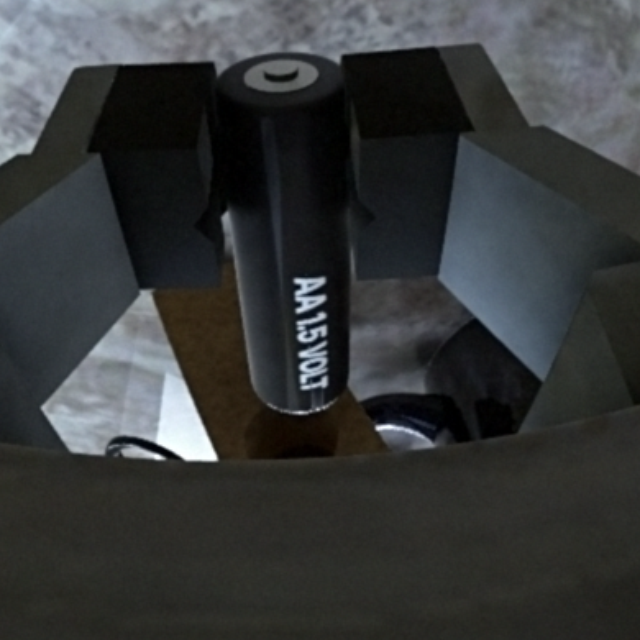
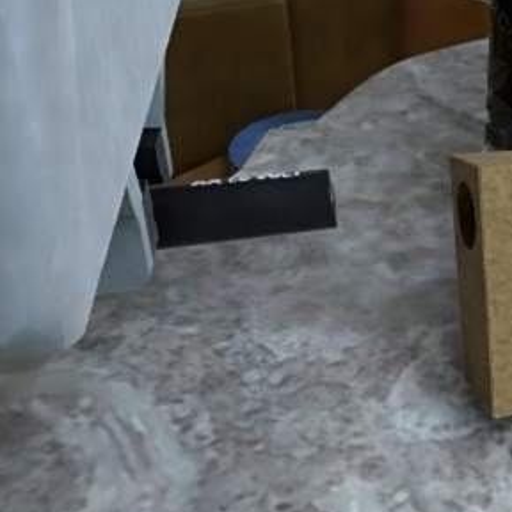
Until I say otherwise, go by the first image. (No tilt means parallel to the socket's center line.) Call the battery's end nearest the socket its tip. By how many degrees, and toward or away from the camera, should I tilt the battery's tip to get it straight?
4 degrees, away from the camera.
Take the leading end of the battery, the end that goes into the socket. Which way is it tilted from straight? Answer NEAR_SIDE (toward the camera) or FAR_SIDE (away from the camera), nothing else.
NEAR_SIDE
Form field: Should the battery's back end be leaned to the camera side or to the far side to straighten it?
The back end should be leaned 4° to the camera side.
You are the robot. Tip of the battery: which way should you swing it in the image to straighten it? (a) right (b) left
a
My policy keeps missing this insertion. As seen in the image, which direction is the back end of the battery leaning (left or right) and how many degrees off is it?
Right, 6 degrees
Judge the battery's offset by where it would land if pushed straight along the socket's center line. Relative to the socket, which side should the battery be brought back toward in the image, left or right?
Left
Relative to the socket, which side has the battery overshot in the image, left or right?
Right
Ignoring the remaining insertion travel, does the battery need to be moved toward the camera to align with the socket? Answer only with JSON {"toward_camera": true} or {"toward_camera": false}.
{"toward_camera": false}
